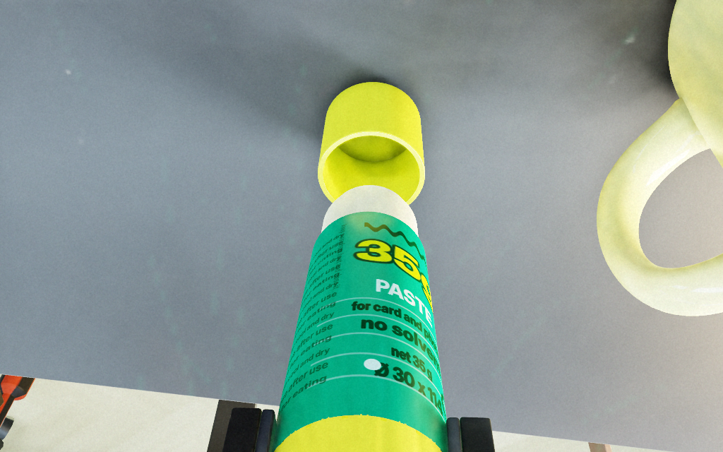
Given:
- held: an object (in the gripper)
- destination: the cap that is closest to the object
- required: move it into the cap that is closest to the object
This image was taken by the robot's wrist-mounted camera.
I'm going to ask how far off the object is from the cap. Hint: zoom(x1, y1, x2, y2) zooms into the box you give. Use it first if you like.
zoom(100, 22, 530, 452)
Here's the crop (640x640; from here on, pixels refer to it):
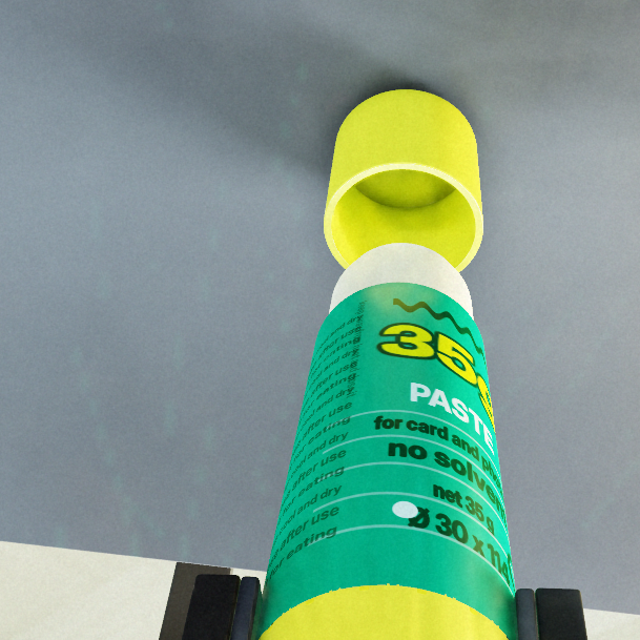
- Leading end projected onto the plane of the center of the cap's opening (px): (402, 281)
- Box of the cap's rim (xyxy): [331, 168, 475, 285]
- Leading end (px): (401, 299)
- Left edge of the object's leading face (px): (338, 297)
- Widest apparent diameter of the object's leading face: 126 px
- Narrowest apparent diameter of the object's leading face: 113 px
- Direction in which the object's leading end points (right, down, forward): [0.03, -0.44, 0.90]
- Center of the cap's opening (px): (403, 230)

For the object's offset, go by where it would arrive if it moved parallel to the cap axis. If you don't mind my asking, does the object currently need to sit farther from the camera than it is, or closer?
closer
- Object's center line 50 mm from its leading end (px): (395, 448)

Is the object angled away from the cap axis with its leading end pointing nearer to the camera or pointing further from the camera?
Further

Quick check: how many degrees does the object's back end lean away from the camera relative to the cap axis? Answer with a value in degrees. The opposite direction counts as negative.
-15
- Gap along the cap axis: 6 mm
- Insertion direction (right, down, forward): [0.03, -0.66, 0.75]
